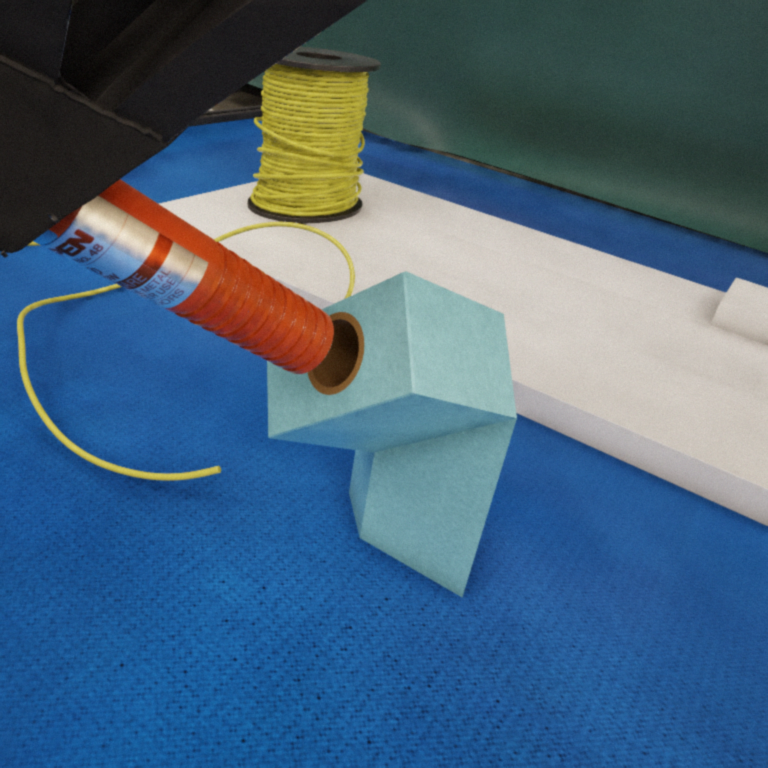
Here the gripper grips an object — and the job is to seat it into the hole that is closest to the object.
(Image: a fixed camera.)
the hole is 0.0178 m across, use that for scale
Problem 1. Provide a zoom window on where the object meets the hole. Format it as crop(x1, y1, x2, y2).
crop(70, 120, 490, 540)
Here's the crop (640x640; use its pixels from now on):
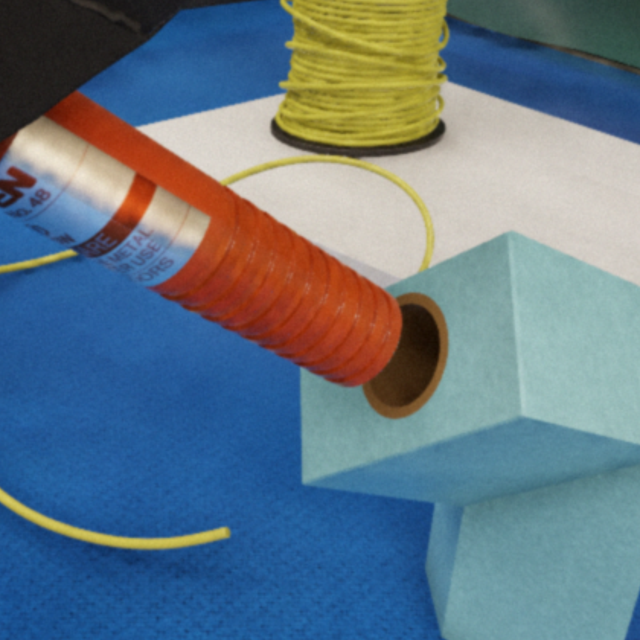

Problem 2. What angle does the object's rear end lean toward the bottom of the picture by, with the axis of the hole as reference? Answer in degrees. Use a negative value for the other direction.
-11

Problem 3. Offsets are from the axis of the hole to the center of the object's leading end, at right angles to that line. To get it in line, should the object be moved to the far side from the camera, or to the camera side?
To the far side from the camera, 2.4 mm.

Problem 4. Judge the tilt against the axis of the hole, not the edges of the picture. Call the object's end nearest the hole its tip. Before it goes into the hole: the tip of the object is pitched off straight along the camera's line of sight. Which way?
Away from the lens

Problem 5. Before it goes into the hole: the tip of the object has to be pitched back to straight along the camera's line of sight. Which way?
Toward the lens
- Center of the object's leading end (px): (363, 339)
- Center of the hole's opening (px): (402, 355)
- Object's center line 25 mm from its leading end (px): (248, 272)
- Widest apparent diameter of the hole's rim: 105 px
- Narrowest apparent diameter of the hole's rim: 69 px
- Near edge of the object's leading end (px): (399, 350)
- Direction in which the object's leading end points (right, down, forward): [0.57, 0.33, 0.75]
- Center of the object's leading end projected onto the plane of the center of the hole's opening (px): (412, 353)
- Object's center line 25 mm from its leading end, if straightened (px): (230, 302)
